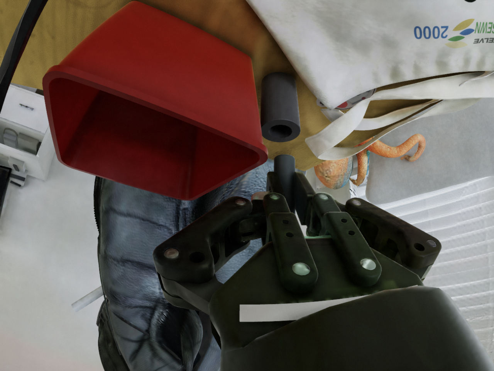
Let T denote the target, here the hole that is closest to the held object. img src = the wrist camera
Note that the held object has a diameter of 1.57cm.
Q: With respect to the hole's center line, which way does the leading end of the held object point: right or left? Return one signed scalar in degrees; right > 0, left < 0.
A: +1

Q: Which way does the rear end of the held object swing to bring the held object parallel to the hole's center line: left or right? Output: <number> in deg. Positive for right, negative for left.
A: +1

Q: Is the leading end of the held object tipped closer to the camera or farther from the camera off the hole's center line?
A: Closer

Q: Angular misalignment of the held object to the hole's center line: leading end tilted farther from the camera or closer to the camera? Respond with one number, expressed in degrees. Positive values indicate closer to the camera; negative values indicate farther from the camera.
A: +8

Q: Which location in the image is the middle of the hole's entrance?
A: [280, 131]

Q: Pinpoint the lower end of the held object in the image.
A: [284, 157]

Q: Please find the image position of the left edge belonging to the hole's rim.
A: [268, 132]

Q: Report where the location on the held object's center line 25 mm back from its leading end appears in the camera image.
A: [284, 189]

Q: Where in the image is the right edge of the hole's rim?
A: [292, 131]

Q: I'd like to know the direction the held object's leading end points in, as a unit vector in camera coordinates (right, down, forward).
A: [0.04, -0.97, 0.24]

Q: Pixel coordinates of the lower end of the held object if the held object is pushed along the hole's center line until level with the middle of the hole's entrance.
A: [283, 131]

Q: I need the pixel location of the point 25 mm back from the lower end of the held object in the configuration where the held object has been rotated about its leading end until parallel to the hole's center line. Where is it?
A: [285, 188]

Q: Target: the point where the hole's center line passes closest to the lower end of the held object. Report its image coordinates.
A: [280, 157]
